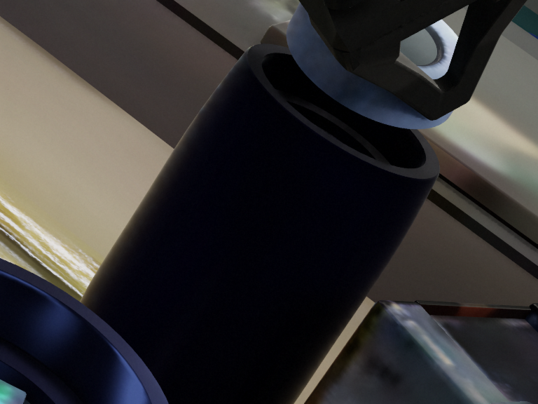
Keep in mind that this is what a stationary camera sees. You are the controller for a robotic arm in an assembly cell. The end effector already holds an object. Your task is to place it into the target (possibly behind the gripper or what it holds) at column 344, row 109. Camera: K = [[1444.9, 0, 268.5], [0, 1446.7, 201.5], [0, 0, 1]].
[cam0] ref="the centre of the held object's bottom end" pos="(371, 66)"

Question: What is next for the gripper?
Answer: Swing the object's top 3° right and 14° to the far side, pivoting on its lower end. Shift the object 3.2 mm to the near side. Then slide it straight in.
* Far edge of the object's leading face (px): (393, 30)
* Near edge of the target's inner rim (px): (328, 133)
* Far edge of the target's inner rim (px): (358, 87)
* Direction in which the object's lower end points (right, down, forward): [-0.40, 0.71, 0.58]
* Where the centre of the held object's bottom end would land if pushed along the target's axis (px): (345, 106)
